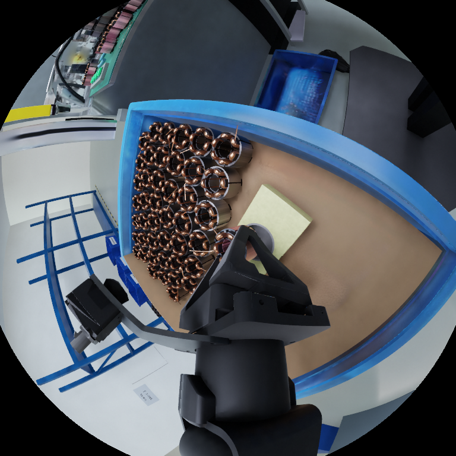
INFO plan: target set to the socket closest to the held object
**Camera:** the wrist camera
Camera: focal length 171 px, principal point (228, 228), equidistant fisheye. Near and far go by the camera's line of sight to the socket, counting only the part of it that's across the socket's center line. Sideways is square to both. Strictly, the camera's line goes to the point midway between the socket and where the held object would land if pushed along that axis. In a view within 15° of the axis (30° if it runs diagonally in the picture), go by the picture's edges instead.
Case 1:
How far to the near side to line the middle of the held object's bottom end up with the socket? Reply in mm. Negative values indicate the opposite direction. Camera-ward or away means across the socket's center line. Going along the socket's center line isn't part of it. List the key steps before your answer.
Leading end at (247, 241), socket at (255, 242)
Gap along the axis ≈ 7.2 mm
Pushed straight in, it lands at (250, 239)
Its miss has a component of 3.1 px to the far side
Scale that way ≈ 0.77 px/mm
Offset = 3.1 / 0.77 = 4.0 mm
Answer: 4.0

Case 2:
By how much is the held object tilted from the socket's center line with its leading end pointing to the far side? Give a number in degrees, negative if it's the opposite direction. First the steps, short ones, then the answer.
If it were straight, the held object would be seen about 36° from end-on
It's seen about 37° from end-on
Its rear end leans 37 - 36 = 1° to the far side, so its leading end points to the near side
Answer: -1
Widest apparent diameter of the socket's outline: 36 px
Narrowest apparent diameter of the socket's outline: 30 px
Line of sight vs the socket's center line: 33°
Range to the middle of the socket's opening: 18.5 cm
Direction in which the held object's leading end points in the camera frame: [0.64, -0.15, 0.75]
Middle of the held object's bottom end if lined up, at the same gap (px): (252, 244)
